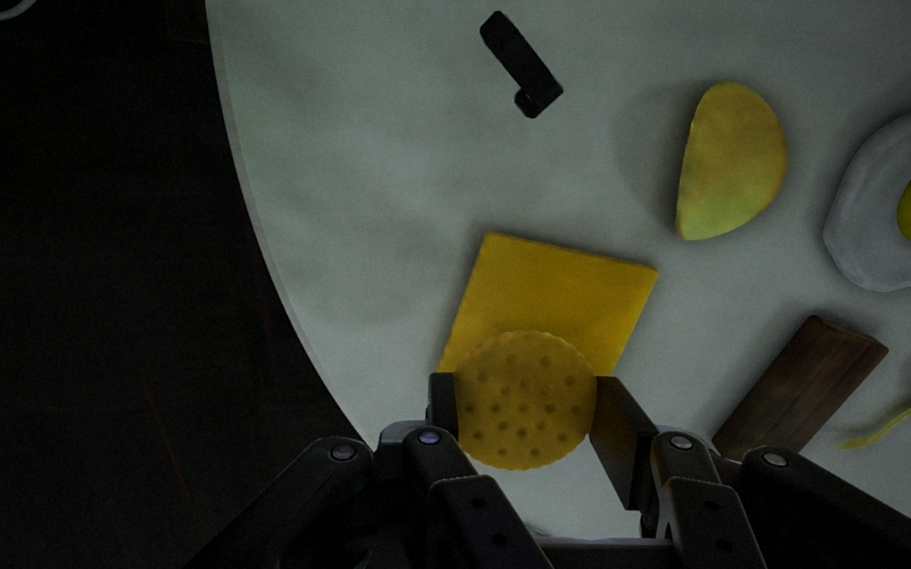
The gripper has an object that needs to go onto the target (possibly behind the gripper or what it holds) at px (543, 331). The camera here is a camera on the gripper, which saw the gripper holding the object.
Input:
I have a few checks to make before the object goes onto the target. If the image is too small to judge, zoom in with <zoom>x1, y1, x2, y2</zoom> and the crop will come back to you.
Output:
<zoom>180, 9, 740, 569</zoom>
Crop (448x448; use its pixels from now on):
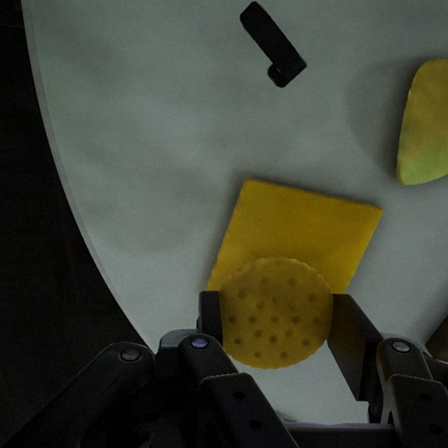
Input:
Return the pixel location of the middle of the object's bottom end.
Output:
(272, 312)
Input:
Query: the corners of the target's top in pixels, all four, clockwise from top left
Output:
(241, 176), (386, 209), (330, 323), (202, 302)
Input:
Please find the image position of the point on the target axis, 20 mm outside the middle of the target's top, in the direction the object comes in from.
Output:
(302, 284)
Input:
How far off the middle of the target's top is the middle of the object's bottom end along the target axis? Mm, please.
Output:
31.1 mm
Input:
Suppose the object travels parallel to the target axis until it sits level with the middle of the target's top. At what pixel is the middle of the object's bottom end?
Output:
(259, 267)
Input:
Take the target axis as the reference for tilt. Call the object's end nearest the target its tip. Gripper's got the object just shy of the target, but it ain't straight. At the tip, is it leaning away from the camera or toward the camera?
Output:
Away
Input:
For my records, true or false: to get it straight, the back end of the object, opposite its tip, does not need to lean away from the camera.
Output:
False
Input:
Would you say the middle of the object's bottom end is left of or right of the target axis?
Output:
Left
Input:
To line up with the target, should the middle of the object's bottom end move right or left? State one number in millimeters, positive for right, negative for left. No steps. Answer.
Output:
14.8
